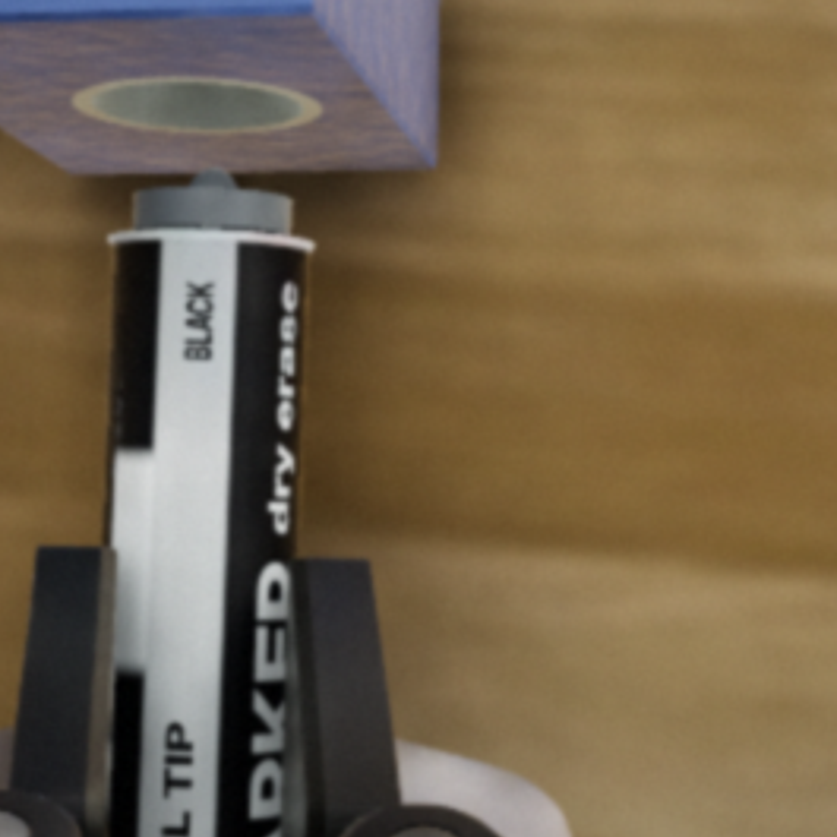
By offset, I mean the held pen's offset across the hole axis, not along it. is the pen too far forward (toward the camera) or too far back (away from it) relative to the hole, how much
too far forward, 6.3 mm

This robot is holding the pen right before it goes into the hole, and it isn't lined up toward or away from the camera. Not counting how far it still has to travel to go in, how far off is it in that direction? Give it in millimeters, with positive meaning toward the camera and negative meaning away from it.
+6.3 mm

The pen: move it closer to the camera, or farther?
Farther

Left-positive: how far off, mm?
-1.6 mm

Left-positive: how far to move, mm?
1.6 mm

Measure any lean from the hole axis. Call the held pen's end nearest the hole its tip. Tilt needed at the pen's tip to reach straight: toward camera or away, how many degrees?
Away, 4°

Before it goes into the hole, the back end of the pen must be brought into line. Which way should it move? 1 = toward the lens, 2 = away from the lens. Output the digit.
1

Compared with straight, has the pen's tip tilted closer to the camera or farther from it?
Closer to the camera.
